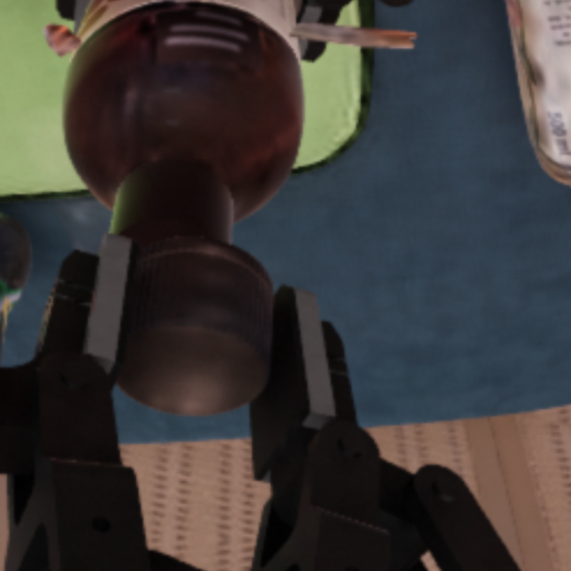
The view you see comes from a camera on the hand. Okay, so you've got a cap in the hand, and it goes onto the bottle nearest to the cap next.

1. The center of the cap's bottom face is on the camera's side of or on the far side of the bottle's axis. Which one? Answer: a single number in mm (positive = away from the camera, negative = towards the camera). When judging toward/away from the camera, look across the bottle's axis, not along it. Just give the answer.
-2.5

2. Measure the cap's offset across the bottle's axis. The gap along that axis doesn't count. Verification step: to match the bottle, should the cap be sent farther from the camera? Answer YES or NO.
YES

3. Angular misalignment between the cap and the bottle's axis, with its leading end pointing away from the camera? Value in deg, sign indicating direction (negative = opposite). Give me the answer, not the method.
0

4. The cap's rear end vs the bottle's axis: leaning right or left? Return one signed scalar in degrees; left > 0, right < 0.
1
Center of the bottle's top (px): (167, 265)
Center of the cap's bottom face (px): (196, 288)
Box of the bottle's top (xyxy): [105, 221, 231, 305]
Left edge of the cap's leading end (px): (118, 280)
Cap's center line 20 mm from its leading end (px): (188, 364)
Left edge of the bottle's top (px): (104, 259)
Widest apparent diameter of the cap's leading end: 155 px
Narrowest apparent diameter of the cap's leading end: 101 px
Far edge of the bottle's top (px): (164, 305)
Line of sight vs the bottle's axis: 48°
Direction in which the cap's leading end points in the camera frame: [0.09, -0.60, 0.80]
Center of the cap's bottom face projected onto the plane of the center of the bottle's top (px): (198, 260)
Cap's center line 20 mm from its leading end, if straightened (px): (190, 364)
